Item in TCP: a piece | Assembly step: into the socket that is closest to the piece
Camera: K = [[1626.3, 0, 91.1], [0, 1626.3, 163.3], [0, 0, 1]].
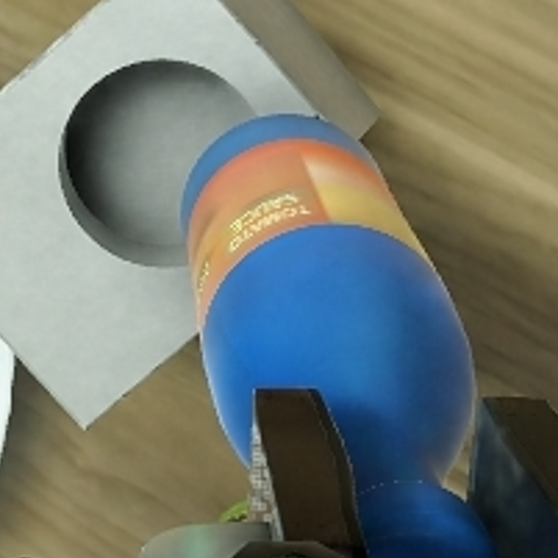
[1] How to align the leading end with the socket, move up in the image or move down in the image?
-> up

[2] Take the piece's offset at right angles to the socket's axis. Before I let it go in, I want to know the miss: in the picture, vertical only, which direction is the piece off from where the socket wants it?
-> Down

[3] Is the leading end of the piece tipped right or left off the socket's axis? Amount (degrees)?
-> left, 2°

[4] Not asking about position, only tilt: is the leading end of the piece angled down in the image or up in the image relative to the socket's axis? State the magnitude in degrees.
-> up, 10°

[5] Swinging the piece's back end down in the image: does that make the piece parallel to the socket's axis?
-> no
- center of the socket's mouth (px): (163, 164)
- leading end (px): (283, 210)
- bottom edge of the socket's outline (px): (162, 268)
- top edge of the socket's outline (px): (164, 58)
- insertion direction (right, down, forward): [0.04, -0.14, 0.99]
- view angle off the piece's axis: 21°
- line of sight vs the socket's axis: 8°

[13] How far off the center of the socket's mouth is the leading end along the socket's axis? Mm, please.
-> Hard to tell when looking along the axis: about 0 to 11 mm. A look from the side would help.
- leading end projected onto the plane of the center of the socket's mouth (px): (281, 205)
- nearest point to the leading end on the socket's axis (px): (163, 169)
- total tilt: 10°
